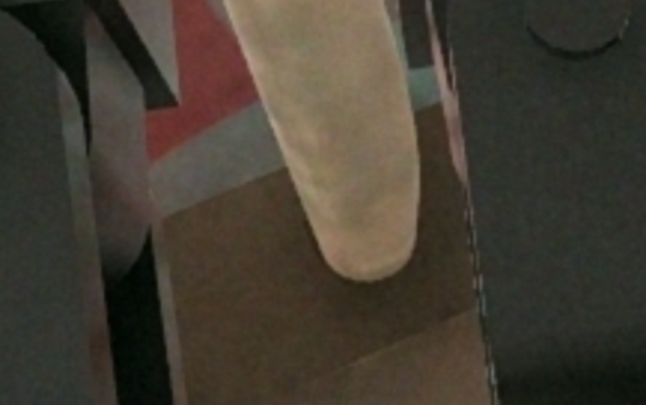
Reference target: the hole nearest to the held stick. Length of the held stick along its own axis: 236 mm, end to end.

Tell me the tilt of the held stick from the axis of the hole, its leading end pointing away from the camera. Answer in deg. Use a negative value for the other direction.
4
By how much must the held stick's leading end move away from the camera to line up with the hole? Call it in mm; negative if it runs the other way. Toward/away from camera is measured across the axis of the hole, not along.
6
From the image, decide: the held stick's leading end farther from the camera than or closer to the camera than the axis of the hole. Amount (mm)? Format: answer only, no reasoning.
closer, 6 mm
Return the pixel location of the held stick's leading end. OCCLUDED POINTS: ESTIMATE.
(368, 236)
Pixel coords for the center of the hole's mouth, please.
(364, 220)
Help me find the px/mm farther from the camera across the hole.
6.5
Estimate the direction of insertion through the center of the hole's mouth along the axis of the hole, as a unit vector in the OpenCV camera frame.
[0.07, 0.54, 0.84]
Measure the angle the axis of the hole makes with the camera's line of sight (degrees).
29°
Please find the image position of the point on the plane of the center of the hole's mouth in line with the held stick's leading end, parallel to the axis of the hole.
(372, 259)
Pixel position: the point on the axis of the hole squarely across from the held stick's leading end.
(359, 196)
